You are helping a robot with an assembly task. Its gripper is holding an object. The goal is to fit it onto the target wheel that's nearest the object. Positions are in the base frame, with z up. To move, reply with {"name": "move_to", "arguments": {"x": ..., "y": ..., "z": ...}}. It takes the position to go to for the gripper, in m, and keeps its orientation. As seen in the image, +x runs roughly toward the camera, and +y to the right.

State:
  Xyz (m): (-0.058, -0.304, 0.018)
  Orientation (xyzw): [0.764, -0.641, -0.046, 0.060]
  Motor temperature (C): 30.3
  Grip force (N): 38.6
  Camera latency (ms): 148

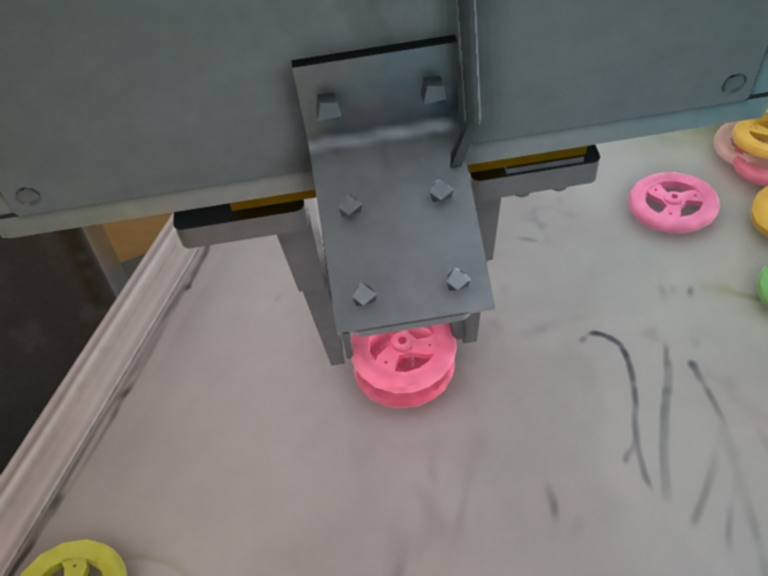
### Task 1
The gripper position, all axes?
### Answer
(-0.058, -0.304, 0.018)
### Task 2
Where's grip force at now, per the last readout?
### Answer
38.6 N
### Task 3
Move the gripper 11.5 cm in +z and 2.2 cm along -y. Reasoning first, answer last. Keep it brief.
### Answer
Now at (-0.058, -0.304, 0.018)
Move by (0.000, -0.022, 0.115)
x: -0.058 + 0.000 = -0.058
y: -0.304 - 0.022 = -0.326
z: 0.018 + 0.115 = 0.133
Final answer: {"name": "move_to", "arguments": {"x": -0.058, "y": -0.326, "z": 0.133}}
